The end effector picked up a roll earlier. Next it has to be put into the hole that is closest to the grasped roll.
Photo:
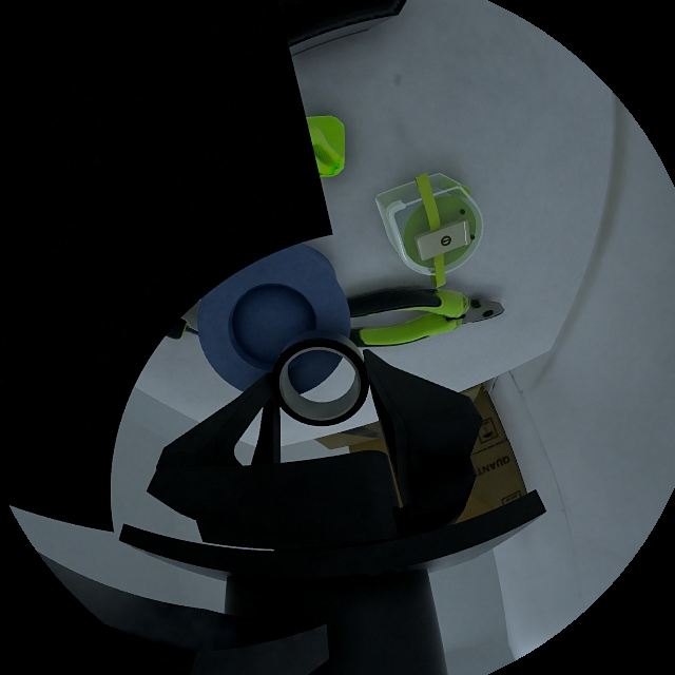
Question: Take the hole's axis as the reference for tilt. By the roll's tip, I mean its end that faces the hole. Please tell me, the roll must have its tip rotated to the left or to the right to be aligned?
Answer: To the left.

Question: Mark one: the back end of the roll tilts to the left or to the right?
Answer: left

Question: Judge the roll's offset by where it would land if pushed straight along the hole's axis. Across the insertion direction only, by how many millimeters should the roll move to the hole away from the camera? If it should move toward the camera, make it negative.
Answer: -25.6 mm

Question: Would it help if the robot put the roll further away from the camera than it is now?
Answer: No

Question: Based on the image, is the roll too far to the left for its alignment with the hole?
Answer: No

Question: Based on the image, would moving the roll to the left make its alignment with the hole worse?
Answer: No
